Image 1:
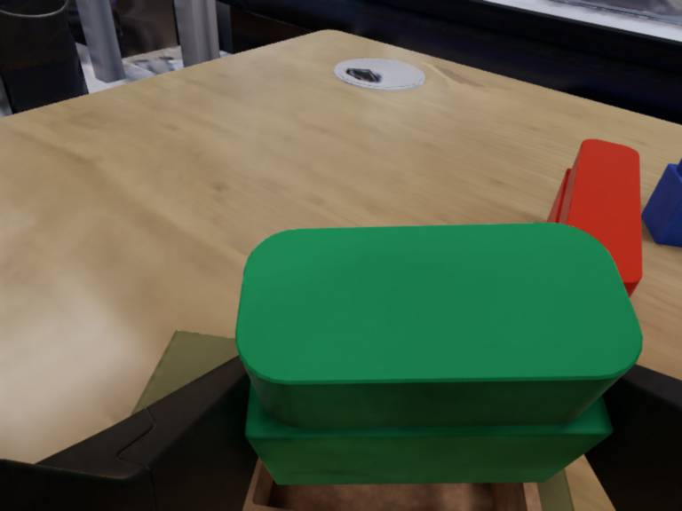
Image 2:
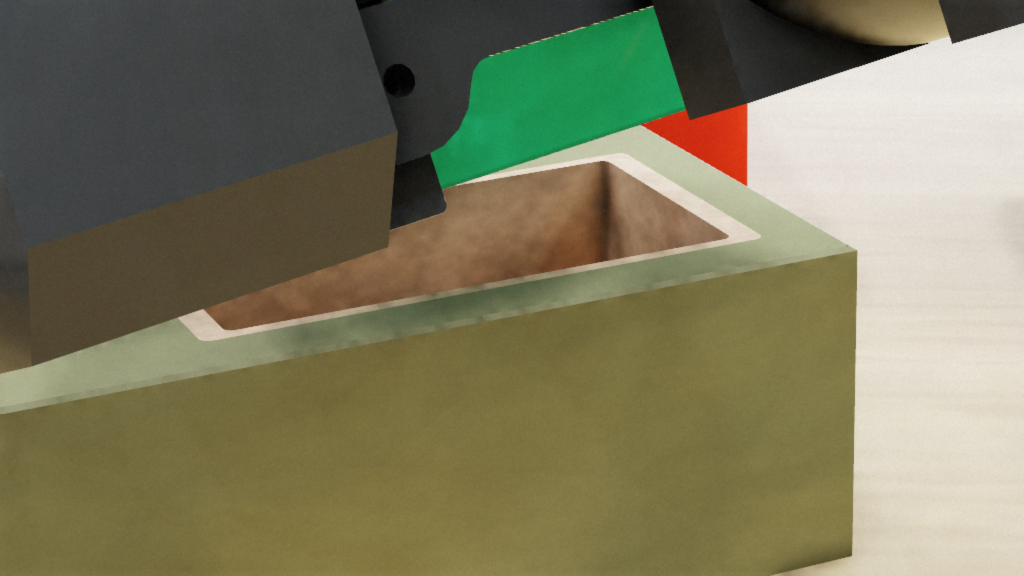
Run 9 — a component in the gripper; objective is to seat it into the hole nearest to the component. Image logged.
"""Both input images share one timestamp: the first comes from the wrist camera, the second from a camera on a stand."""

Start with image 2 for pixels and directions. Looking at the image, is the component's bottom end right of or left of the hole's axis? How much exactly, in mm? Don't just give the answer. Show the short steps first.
Lower end at (427, 114), hole at (431, 239)
Gap along the axis ≈ 16.2 mm
Pushed straight in, it lands at (432, 234)
Its miss has a component of 1.2 px right
Scale that way ≈ 7.77 px/mm
Offset = 1.2 / 7.77 = 0.2 mm
So: Right, 0.2 mm
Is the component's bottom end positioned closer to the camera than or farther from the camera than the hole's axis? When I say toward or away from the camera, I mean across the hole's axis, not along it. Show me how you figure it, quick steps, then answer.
Image 2: lower end at (427, 114), hole at (431, 239)
Image 1: lower end at (405, 416), hole at (393, 455)
Let g be the gap along the axis, d the offset away from image 2's camera, and s the offset to the right in image 2
s ≈ 0.2 mm
In image 2 it looks 15.9 mm out along the axis: 0.94 g + 0.34 d = 15.9
In image 1 it looks 9.7 mm out along the axis: 0.51 g + 0.84 d - 0.18 s = 9.7
Solving: g = 16.3 mm, d = 1.7 mm
So: Farther
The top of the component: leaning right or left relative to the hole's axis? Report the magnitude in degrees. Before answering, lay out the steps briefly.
Lower end at (427, 114)
10 mm back along its center line: (428, 46)
If it were straight, that would be at (424, 38)
The difference has a component of 3.6 px right
At about 7.99 px/mm, that's 3.6 / 7.99 = 0.5 mm
Its top leans asin(0.5 / 10) = 3° that way, so its lower end points left
So: Right, 3°
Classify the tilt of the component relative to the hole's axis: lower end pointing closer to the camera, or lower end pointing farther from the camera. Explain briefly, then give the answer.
If it were straight, the component would be seen about 73° from end-on
It's seen about 57° from end-on
Its top leans 73 - 57 = 16° closer to the camera, so its lower end points farther from the camera
So: Farther
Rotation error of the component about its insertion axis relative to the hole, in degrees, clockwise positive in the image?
-8
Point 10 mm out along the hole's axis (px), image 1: (398, 435)
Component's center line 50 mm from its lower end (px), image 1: (425, 319)
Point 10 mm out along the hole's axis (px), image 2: (428, 165)
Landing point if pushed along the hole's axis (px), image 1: (396, 450)
